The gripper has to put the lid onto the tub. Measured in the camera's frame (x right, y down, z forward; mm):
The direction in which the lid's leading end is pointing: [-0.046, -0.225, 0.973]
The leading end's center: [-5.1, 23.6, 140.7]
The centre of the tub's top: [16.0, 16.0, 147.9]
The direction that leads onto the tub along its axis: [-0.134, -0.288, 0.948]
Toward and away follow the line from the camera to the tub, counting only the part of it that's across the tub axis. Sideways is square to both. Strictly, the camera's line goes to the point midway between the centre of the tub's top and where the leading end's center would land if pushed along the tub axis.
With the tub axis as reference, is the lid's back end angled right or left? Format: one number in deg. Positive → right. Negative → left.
-3

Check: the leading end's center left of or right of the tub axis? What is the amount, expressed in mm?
22.5 mm left

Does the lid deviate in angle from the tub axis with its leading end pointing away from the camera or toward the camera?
away
